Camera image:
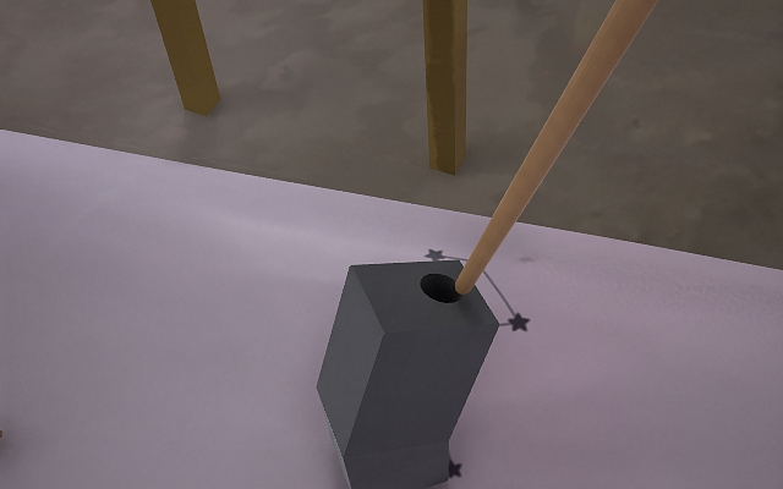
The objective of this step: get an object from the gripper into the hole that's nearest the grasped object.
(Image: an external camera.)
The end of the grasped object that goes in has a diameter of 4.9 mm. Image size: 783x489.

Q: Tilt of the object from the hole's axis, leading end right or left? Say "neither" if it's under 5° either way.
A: left

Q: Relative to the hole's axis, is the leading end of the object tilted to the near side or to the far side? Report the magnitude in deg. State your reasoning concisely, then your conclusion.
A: If it were straight, the object would be seen about 53° from end-on
It's seen about 47° from end-on
Its back end leans 53 - 47 = 6° to the near side, so its leading end points to the far side
Answer: 6° to the far side

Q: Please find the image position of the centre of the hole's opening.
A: [441, 288]

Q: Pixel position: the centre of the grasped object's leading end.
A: [461, 289]

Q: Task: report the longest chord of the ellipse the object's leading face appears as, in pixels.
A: 17

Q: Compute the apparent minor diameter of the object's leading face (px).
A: 12

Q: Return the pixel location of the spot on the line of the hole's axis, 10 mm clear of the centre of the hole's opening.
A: [453, 254]

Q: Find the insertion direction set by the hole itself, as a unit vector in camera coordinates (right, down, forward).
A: [-0.24, 0.78, 0.58]

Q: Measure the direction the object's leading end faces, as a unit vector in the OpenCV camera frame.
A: [-0.32, 0.66, 0.68]

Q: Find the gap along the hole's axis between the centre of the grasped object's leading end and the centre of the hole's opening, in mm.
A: 1.8

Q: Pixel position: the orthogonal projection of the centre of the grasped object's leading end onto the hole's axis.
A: [443, 282]

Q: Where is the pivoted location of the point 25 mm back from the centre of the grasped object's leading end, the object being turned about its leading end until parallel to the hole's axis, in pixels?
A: [494, 202]
